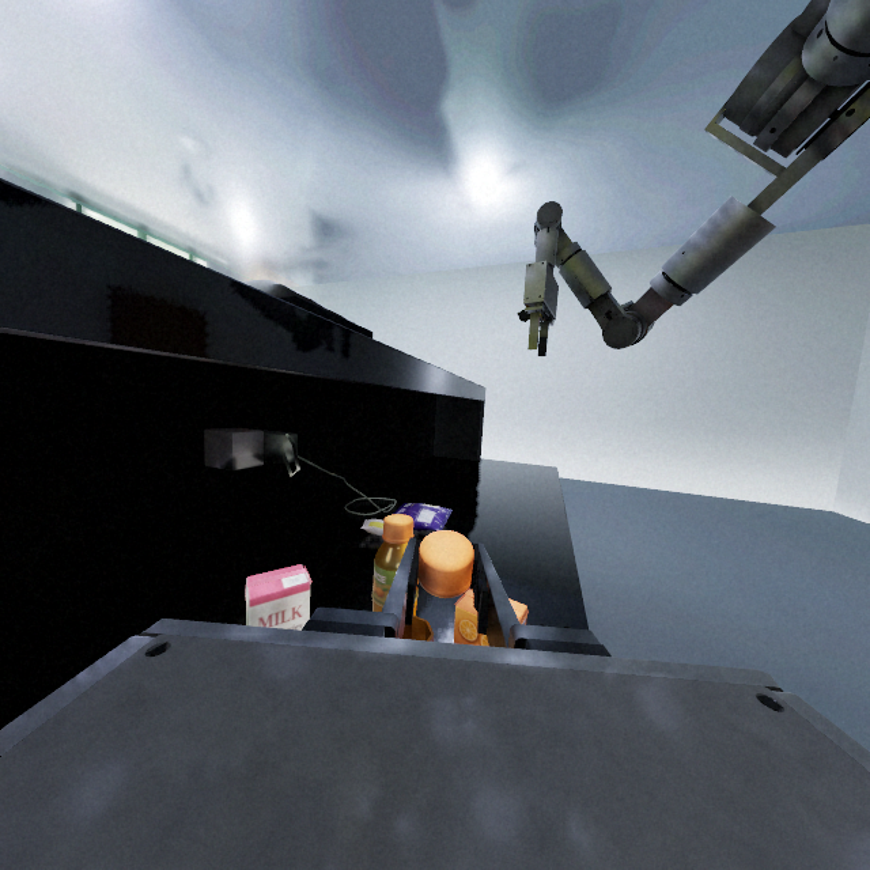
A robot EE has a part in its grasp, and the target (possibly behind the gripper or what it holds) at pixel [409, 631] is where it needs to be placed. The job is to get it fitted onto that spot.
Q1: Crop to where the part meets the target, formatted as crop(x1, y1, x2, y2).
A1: crop(330, 510, 520, 700)
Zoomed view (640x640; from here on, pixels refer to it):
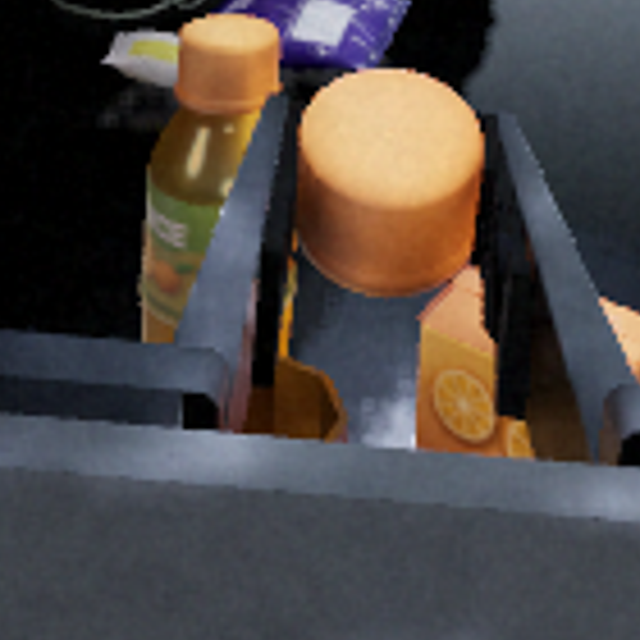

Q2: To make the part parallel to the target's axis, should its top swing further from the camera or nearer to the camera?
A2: further

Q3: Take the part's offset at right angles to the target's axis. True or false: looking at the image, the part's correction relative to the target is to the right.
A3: False

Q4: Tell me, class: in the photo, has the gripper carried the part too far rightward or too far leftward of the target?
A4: It has carried it too far rightward.

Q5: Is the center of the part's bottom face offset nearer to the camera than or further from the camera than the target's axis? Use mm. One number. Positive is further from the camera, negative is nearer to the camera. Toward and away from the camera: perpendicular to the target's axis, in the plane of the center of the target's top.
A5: 16.7

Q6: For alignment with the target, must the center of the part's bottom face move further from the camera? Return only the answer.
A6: no
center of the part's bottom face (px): (385, 214)
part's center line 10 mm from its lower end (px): (388, 170)
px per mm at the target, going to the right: 6.5
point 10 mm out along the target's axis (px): (269, 348)
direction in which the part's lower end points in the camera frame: [-0.04, 0.91, 0.41]
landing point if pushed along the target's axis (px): (377, 342)
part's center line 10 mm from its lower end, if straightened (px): (388, 158)
